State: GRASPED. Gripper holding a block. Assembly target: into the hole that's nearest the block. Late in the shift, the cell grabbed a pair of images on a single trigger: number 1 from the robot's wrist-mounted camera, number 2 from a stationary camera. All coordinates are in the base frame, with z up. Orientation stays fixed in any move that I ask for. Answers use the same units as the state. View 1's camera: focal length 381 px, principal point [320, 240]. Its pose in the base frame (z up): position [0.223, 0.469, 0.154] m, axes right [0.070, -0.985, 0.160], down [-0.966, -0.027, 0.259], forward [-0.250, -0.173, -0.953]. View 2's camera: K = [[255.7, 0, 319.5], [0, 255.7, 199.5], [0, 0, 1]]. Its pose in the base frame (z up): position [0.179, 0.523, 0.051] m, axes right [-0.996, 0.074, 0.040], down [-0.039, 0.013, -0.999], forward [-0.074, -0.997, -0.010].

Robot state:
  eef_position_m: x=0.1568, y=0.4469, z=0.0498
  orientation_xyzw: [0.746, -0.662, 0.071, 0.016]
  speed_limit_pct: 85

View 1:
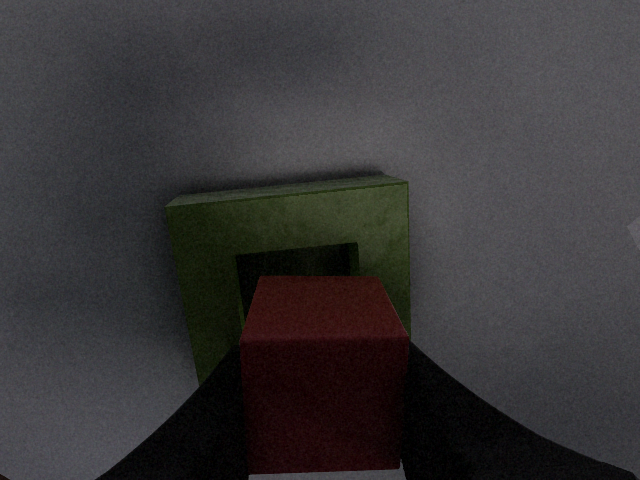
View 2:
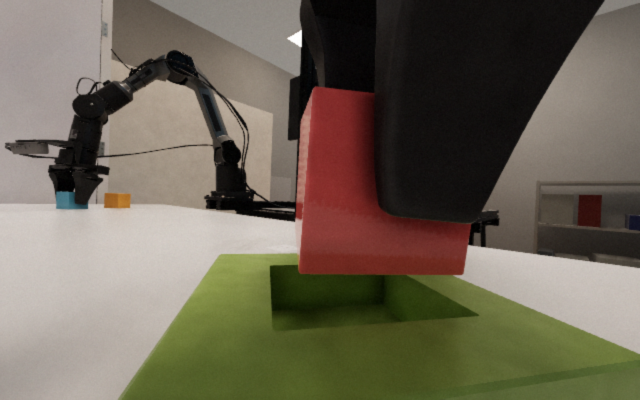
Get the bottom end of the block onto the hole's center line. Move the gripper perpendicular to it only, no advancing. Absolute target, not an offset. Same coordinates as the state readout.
x=0.1610, y=0.4523, z=0.0498
